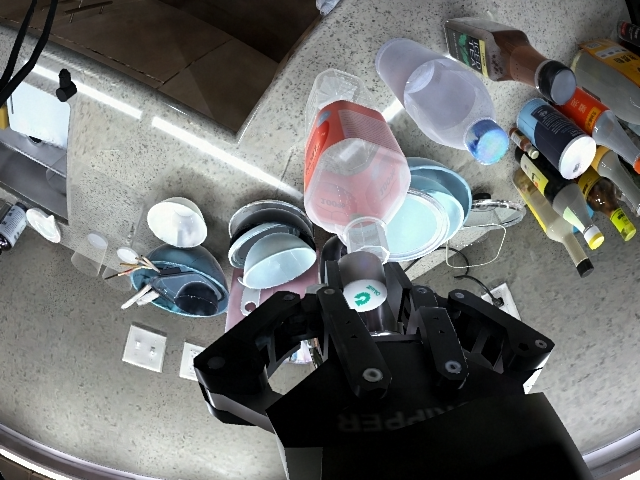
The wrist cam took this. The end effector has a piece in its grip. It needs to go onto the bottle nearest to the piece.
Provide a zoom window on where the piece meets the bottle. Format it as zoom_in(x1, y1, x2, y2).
zoom_in(320, 210, 430, 320)
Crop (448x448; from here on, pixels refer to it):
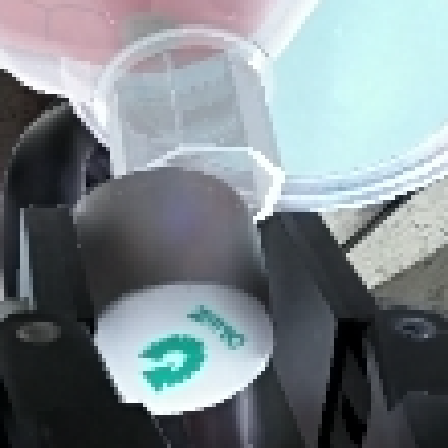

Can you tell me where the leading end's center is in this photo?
(156, 246)

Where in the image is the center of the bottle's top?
(200, 196)

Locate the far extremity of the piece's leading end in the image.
(169, 315)

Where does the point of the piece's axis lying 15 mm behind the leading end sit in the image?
(167, 312)

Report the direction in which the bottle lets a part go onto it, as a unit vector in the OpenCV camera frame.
[-0.03, -0.76, 0.65]

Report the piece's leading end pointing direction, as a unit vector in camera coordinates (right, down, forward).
[0.00, -0.59, 0.81]

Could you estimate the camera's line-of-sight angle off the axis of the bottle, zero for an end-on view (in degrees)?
54

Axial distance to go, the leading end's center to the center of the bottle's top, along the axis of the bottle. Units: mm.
6.6 mm

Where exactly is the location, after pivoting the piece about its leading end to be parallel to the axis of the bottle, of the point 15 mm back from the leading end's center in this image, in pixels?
(167, 326)

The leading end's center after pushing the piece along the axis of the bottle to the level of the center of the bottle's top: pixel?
(151, 212)

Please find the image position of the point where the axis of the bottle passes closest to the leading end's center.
(206, 229)

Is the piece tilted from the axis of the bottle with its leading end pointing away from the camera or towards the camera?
Away

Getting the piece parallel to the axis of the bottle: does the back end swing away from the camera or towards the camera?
Away

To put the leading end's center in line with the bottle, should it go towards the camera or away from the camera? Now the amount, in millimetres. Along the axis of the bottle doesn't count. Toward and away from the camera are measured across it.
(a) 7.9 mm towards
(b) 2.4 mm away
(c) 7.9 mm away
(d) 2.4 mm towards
d

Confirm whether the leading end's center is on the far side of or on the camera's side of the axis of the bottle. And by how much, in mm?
2.4 mm to the far side

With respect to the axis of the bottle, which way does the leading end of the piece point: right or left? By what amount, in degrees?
1° left
